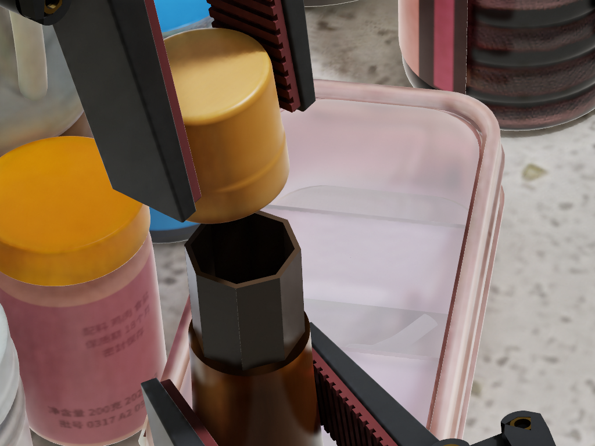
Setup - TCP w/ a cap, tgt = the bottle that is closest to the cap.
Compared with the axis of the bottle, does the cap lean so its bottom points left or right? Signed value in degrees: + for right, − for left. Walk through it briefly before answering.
Bottom at x=221, y=176
30 mm back along its center line: x=198, y=79
If it were straight, that would be at x=212, y=77
The difference has a component of 13.7 px left
At about 4.42 px/mm, that's 13.7 / 4.42 = 3.1 mm
Its upper end leans asin(3.1 / 30) = 6° that way, so its bottom points right
=> 6

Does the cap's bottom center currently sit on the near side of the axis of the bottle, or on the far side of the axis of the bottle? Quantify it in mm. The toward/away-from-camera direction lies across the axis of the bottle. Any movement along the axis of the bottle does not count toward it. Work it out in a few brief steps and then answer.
Bottom at x=221, y=176, bottle at x=242, y=246
Gap along the axis ≈ 20.1 mm
Pushed straight on, it lands at x=226, y=237
Its miss has a component of 9.7 px to the far side
Scale that way ≈ 2.83 px/mm
Offset = 9.7 / 2.83 = 3.4 mm
=> 3.4 mm to the far side

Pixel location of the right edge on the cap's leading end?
x=290, y=164

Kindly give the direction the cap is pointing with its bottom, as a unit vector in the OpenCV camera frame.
[0.14, 0.71, 0.68]

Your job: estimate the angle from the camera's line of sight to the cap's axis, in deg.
49

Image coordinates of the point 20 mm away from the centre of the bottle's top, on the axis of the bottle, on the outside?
x=237, y=185

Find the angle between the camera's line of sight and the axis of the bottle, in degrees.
46

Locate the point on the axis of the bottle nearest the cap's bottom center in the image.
x=237, y=184
